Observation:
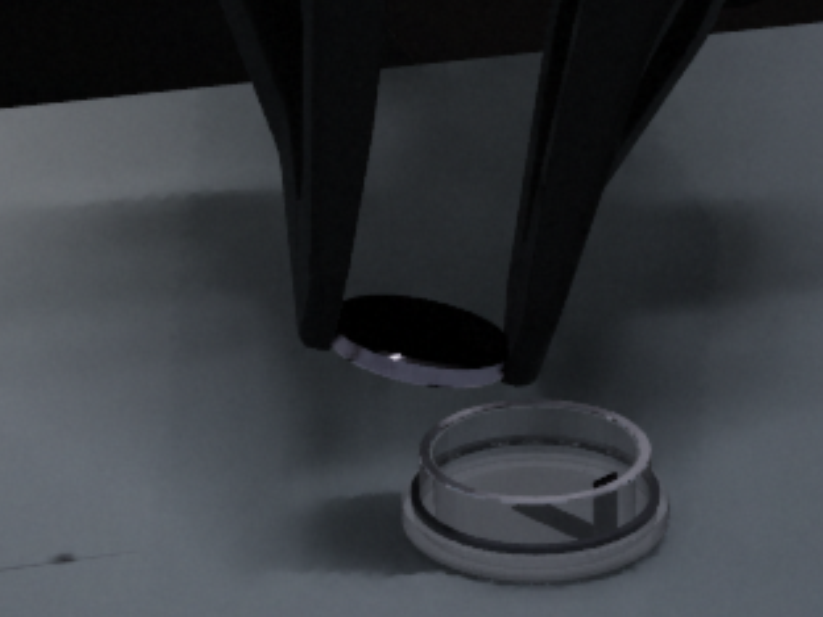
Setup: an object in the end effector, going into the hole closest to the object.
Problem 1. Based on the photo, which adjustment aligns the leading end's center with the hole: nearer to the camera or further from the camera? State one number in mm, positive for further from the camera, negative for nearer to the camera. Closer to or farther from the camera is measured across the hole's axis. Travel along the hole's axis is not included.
4.8
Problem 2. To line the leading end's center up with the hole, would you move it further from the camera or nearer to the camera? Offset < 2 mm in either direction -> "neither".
further
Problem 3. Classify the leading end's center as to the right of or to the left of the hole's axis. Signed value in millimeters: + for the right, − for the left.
-12.6
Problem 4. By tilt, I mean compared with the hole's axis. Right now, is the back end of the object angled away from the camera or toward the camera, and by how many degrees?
Away from the camera, 4 degrees
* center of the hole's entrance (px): (534, 448)
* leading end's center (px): (416, 356)
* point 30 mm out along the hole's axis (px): (533, 194)
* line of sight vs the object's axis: 70°
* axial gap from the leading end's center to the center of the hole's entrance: 13.6 mm
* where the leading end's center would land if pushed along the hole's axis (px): (419, 469)
